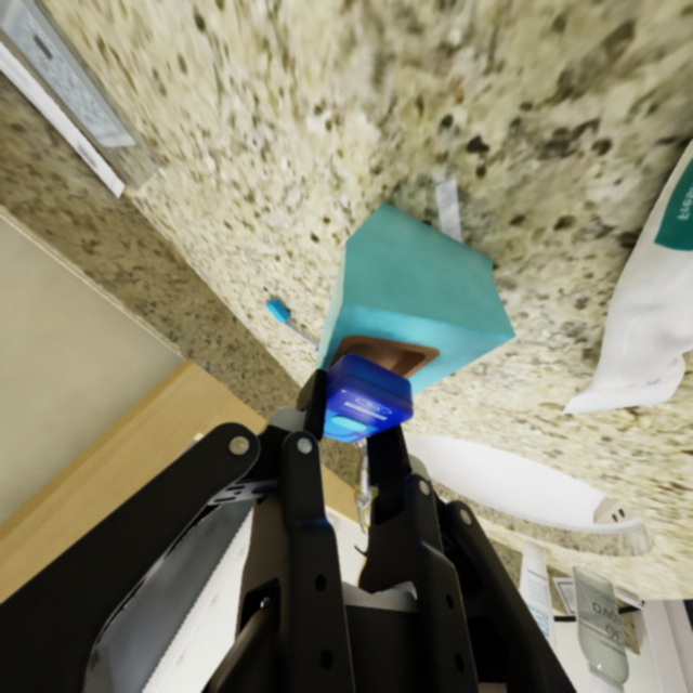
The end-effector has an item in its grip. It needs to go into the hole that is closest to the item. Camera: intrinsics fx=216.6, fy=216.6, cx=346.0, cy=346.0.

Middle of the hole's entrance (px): (371, 371)
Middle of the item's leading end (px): (352, 389)
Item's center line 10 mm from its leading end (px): (350, 406)
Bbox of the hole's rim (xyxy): [328, 341, 431, 391]
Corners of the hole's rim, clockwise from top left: (350, 341), (431, 354), (384, 391), (328, 384)
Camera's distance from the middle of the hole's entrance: 12.5 cm
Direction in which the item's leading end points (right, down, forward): [0.12, -0.74, 0.66]
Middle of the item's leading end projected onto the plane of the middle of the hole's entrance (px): (352, 370)
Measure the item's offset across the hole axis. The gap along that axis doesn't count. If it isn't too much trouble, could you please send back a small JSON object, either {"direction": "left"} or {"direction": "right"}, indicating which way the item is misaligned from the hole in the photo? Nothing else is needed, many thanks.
{"direction": "left"}
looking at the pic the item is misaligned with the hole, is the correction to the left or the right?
to the right
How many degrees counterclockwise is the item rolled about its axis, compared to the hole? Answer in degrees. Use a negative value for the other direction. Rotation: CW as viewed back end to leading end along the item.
-17
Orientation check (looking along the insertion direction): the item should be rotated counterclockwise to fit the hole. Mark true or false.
True
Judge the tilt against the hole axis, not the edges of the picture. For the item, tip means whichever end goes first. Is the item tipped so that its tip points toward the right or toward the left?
Its tip points toward the right.
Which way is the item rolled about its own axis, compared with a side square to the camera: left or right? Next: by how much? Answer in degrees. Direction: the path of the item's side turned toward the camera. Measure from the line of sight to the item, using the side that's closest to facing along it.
29 deg right
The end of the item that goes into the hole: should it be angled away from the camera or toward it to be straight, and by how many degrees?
Toward the camera, 12°
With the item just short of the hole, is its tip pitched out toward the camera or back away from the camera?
Back away from the camera
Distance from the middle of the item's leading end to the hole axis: 10.8 mm
